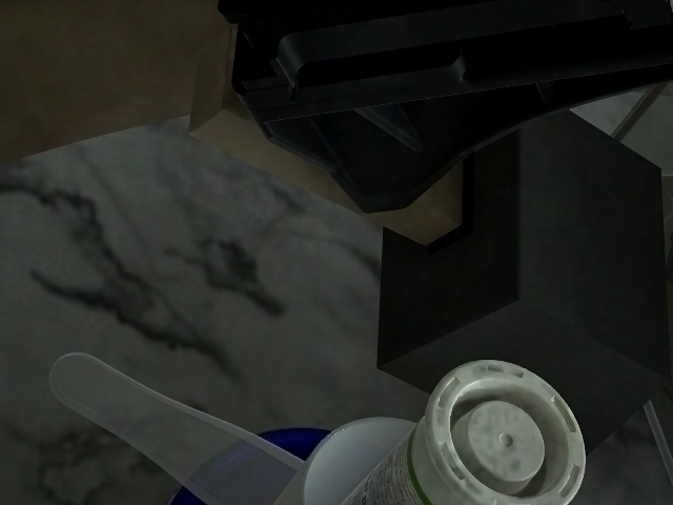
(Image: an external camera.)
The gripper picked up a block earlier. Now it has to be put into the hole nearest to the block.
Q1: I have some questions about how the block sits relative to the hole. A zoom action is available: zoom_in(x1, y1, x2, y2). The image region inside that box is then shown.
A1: zoom_in(150, 0, 540, 390)
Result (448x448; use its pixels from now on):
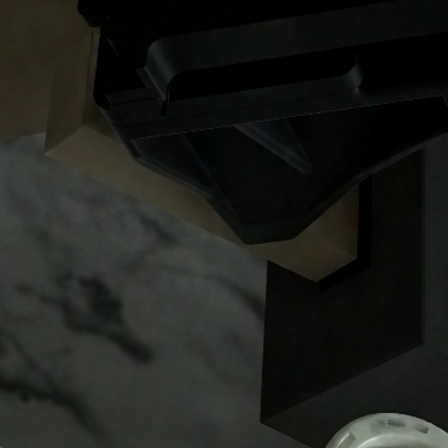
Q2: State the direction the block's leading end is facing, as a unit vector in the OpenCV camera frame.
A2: [0.79, 0.36, 0.51]
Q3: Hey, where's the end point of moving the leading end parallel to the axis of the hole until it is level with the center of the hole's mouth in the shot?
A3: [342, 227]
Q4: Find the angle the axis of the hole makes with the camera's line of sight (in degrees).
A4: 54.7
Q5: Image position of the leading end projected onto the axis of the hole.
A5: [341, 228]
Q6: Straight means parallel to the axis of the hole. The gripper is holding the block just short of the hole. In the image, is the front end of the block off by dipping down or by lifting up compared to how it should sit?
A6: up
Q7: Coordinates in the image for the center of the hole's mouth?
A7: [345, 231]
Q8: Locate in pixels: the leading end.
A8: [338, 225]
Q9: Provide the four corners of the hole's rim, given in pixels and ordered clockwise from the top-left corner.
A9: [322, 197], [372, 168], [370, 266], [319, 293]
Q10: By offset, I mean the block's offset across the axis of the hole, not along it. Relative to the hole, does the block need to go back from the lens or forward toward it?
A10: Forward toward the lens, 1.7 mm.
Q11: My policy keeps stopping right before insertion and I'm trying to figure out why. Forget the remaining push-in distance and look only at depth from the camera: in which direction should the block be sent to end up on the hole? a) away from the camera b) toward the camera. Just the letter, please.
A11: b
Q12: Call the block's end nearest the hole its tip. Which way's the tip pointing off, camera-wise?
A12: Toward the camera.
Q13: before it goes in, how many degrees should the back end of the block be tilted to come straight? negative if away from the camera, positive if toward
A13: +2.4°
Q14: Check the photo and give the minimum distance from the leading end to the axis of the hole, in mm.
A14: 1.8
